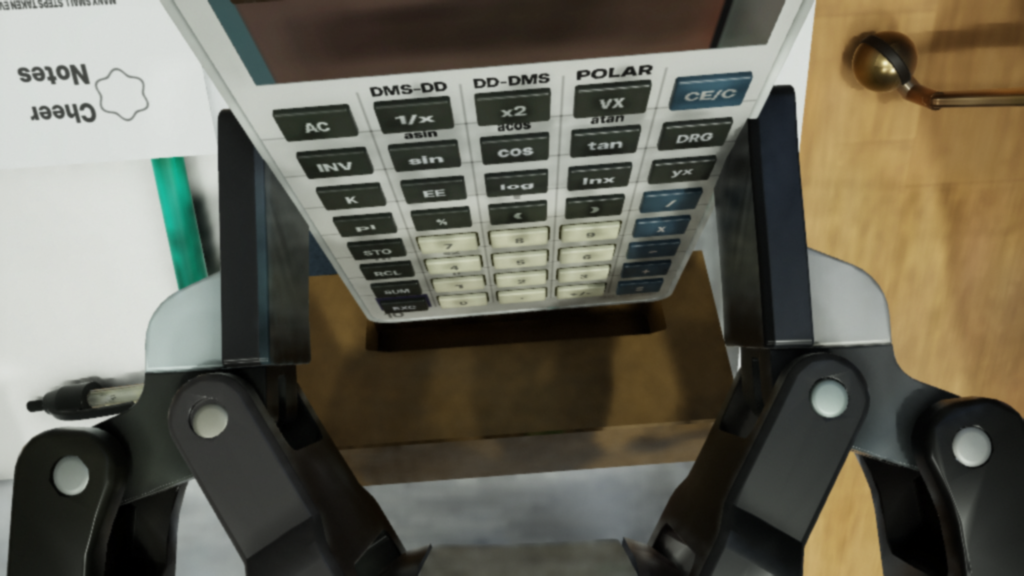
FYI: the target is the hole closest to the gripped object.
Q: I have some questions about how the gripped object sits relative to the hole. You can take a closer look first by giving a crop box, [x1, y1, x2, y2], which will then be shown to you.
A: [260, 0, 820, 560]
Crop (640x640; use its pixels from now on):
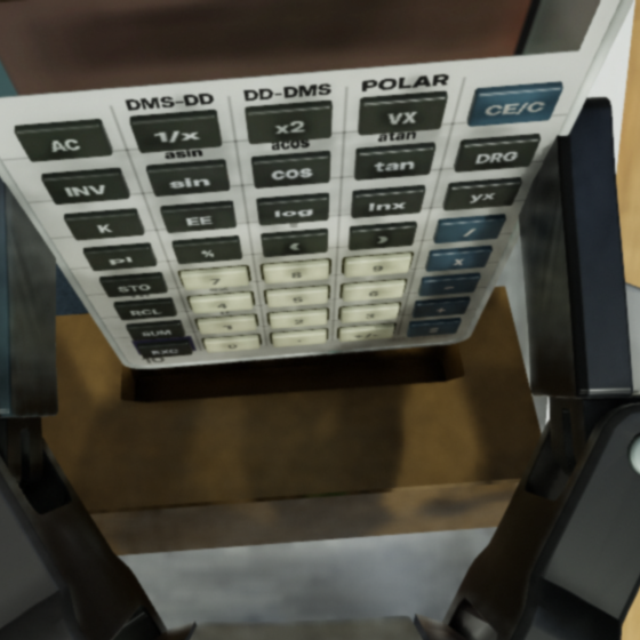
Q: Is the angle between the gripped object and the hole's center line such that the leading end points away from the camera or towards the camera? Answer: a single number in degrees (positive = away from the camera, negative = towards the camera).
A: 11
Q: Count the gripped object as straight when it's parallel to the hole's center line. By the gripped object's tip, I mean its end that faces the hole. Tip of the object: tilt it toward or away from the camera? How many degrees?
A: Toward, 11°
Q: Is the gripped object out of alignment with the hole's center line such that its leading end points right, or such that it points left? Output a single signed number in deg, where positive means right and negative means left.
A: 1
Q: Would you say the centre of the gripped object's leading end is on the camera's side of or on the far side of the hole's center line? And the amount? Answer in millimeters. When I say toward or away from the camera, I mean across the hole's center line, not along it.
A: 0 mm
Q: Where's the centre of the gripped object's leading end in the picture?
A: [295, 333]
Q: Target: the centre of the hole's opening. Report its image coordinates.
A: [291, 360]
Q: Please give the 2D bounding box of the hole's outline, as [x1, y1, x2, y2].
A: [120, 318, 465, 404]
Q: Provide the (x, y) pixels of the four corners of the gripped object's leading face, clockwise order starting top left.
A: [131, 322], [454, 296], [462, 344], [132, 371]
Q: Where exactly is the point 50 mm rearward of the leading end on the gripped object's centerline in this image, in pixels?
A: [288, 222]
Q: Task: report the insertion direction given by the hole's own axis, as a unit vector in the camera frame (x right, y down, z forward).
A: [0.01, 0.52, 0.85]
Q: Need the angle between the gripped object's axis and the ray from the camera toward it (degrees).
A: 20°
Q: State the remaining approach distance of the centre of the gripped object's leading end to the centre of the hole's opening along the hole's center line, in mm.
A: 12 mm
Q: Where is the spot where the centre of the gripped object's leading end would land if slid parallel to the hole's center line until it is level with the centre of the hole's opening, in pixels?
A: [295, 361]
